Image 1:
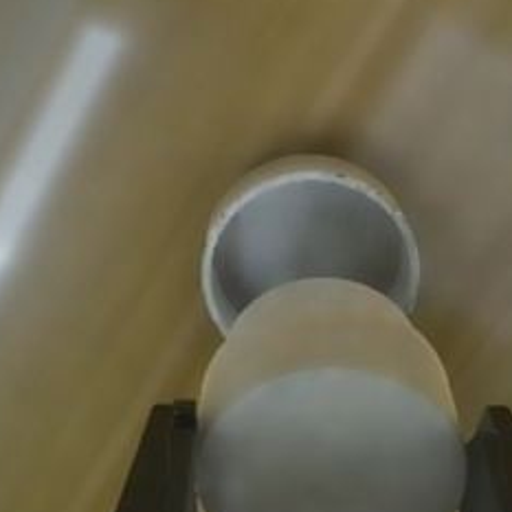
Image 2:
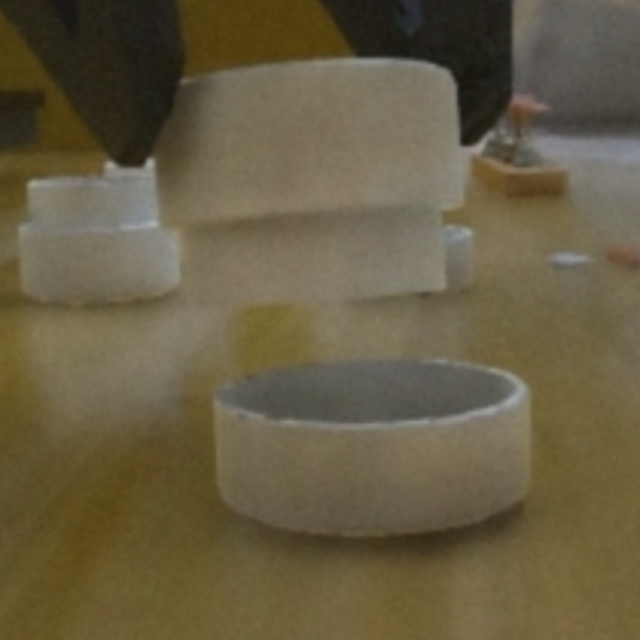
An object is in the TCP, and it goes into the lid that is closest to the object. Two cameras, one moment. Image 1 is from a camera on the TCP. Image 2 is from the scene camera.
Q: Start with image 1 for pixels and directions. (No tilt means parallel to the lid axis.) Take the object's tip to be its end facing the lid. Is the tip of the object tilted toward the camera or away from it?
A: toward
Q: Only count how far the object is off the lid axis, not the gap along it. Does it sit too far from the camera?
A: Yes.
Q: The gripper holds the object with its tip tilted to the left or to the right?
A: The tip is tilted to the right.
